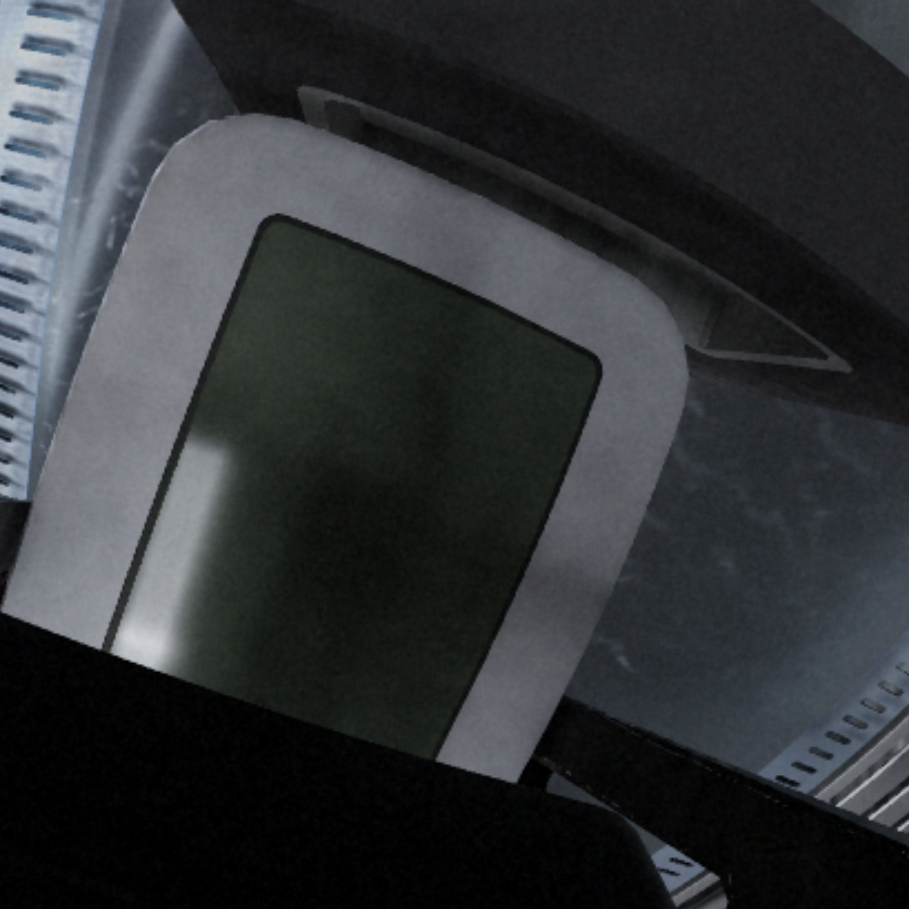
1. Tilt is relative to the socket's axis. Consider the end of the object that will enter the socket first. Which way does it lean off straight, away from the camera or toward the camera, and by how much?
Away from the camera, 7°
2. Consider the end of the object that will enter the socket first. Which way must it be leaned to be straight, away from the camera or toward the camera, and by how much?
Toward the camera, 7°
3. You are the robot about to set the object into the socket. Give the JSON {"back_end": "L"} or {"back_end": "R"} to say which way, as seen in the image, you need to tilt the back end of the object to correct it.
{"back_end": "L"}
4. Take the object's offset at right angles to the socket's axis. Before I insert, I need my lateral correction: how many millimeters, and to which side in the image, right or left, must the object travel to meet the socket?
18.5 mm, right
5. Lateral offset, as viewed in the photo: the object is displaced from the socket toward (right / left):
Left
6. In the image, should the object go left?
No
